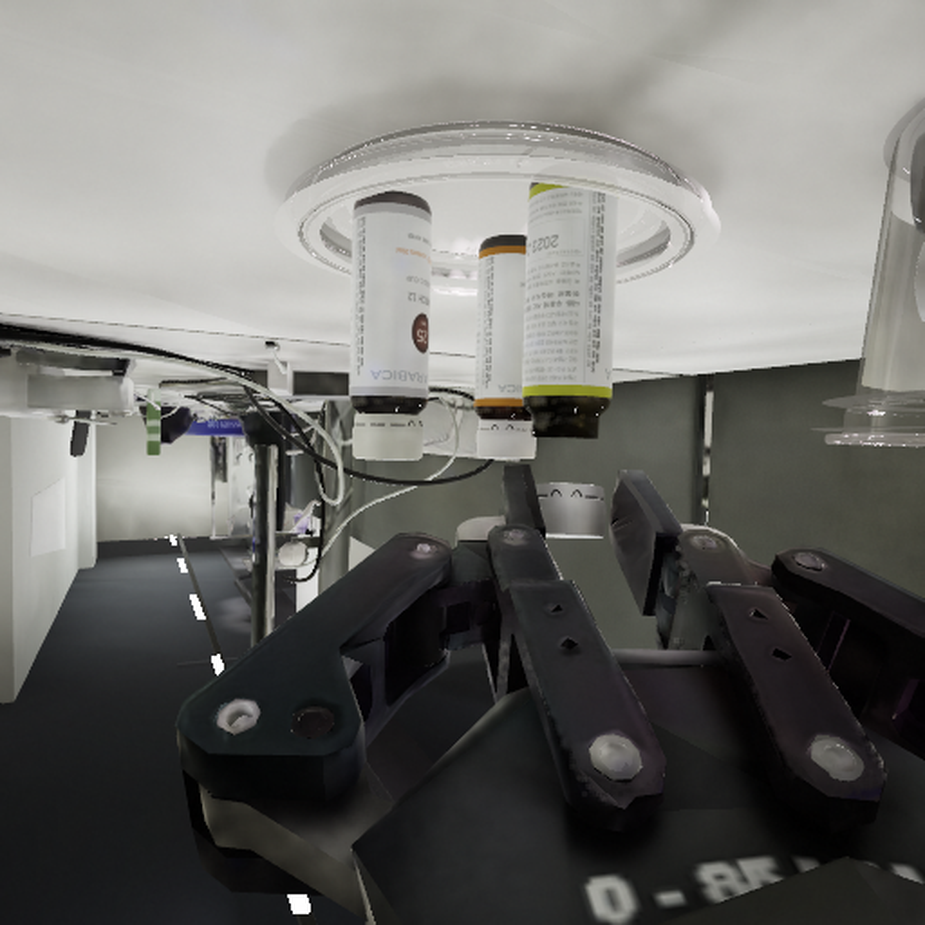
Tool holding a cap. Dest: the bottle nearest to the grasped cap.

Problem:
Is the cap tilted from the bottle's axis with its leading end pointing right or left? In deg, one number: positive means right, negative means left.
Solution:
-1

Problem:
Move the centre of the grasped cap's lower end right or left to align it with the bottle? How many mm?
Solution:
Left, 1 mm

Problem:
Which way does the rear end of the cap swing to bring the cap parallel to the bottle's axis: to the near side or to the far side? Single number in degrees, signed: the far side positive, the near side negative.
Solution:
+10

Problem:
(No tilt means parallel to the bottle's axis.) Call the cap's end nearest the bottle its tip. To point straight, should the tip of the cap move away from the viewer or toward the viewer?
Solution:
toward
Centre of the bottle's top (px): x=564, y=437
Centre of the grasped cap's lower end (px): x=565, y=487
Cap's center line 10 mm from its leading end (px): x=564, y=523
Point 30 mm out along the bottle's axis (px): x=561, y=546
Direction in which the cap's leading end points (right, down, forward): [0.04, -0.99, 0.14]
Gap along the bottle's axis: 14 mm
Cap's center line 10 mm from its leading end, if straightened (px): x=564, y=523
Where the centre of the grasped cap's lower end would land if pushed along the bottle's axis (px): x=567, y=437
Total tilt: 10°
